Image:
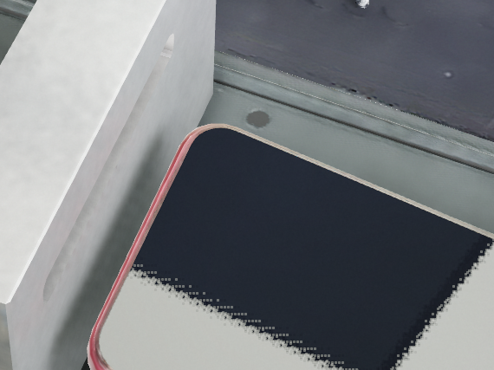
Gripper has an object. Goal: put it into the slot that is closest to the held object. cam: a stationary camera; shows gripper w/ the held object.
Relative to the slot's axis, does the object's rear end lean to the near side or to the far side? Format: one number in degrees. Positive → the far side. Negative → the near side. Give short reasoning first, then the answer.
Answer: If it were straight, the object would be seen about 78° from end-on
It's seen about 84° from end-on
Its rear end leans 84 - 78 = 6° to the far side, so its leading end points to the near side
=> 6

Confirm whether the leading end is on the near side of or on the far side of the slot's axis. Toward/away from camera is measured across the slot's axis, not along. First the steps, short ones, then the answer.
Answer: Leading end at [136, 236], slot at [111, 162]
Gap along the axis ≈ 8.9 mm
Pushed straight in, it lands at [101, 225]
Its miss has a component of 10.3 px to the far side
Scale that way ≈ 0.98 px/mm
Offset = 10.3 / 0.98 = 10.5 mm
=> Far side

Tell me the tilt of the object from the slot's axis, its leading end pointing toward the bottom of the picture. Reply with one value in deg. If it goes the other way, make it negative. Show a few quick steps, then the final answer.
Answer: Leading end at [136, 236]
50 mm back along its center line: [330, 314]
If it were straight, that would be at [333, 301]
The difference has a component of 13.8 px toward the bottom of the picture
At about 4.25 px/mm, that's 13.8 / 4.25 = 3.2 mm
Its rear end leans asin(3.2 / 50) = 4° that way, so its leading end points toward the top of the picture
=> -4
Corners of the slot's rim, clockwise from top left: [173, 27], [173, 51], [43, 309], [42, 287]
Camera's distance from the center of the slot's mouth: 48.1 cm
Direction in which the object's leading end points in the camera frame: [-0.93, -0.36, 0.07]
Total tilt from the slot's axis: 8°
